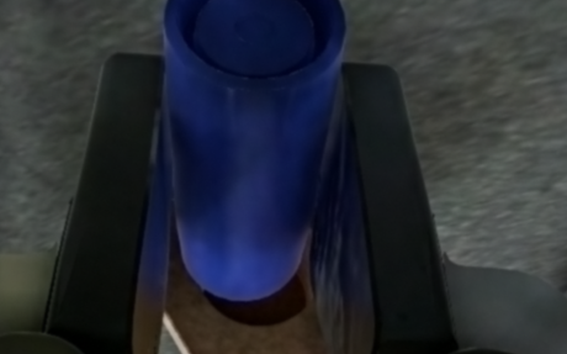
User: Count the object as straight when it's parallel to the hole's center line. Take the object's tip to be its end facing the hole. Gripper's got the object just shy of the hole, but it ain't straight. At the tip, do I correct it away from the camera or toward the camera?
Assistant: Away

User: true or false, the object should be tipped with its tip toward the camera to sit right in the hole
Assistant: false

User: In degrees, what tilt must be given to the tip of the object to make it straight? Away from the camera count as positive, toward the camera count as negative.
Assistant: +10°

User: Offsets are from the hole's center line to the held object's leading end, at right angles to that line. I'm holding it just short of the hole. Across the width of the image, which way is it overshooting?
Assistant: To the left.

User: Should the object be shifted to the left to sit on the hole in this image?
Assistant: No
